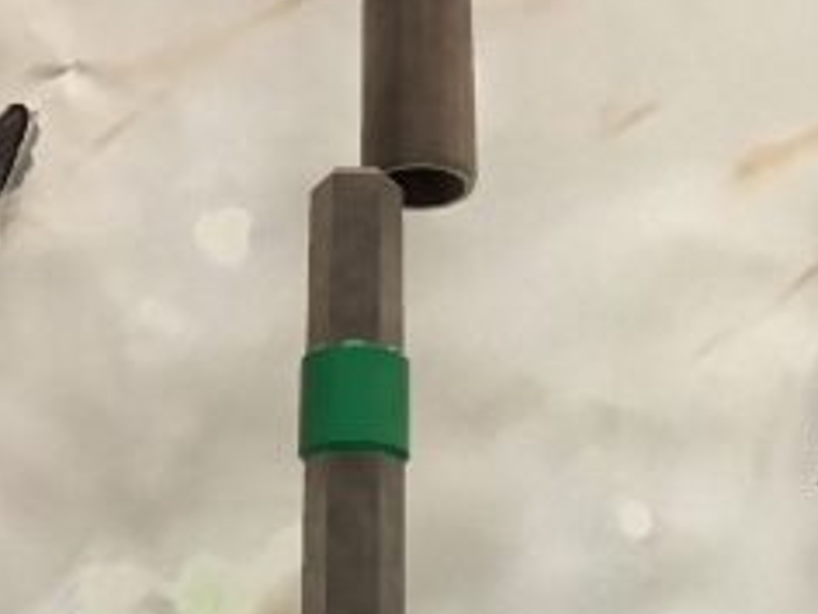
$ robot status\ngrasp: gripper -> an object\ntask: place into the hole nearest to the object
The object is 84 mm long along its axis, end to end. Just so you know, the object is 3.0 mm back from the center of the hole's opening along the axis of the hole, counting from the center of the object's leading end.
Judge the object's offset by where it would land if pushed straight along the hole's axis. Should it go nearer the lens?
No
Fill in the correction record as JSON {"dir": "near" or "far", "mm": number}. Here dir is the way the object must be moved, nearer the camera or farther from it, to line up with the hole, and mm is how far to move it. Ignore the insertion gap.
{"dir": "far", "mm": 7.2}
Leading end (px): (356, 184)
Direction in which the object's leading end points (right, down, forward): [0.00, -0.93, 0.37]
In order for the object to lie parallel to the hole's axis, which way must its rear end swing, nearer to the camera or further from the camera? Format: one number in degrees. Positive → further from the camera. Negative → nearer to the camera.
2
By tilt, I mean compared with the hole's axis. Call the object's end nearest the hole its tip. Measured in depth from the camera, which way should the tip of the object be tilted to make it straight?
Toward the camera
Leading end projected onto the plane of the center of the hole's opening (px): (356, 157)
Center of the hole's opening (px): (419, 188)
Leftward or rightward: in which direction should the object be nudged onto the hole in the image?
Rightward
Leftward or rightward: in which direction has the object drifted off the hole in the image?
Leftward
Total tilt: 2°
